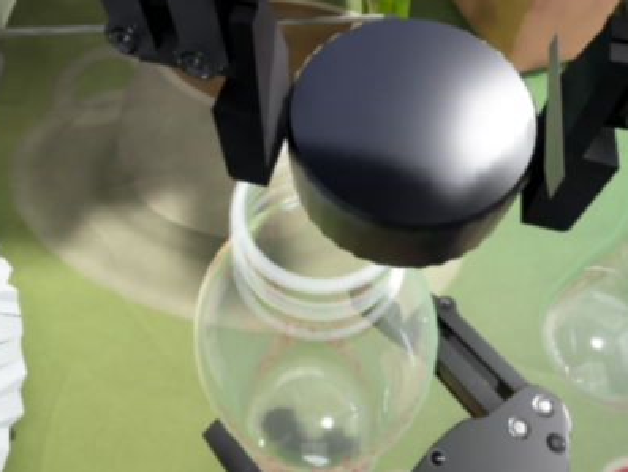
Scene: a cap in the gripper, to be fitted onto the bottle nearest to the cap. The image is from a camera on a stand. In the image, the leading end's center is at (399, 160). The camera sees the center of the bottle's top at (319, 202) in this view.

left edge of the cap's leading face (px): (292, 146)
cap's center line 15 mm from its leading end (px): (408, 118)
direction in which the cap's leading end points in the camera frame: [0.07, 0.54, 0.84]
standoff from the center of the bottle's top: 5.3 mm
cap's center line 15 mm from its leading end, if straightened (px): (410, 108)
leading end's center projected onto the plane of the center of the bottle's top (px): (396, 176)
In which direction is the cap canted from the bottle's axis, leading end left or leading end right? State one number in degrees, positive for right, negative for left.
1
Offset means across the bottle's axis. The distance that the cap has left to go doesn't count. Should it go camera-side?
Yes.
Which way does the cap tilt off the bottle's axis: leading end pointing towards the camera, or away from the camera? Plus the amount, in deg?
away, 7°
